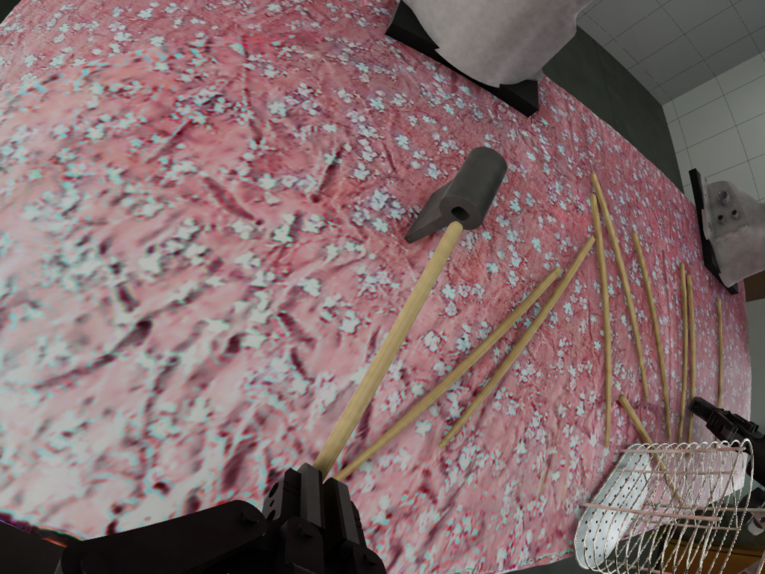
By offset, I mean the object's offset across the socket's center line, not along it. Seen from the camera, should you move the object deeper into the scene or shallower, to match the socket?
Deeper

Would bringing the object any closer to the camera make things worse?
Yes

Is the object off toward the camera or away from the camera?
toward the camera

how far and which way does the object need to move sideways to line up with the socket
1.4 mm left
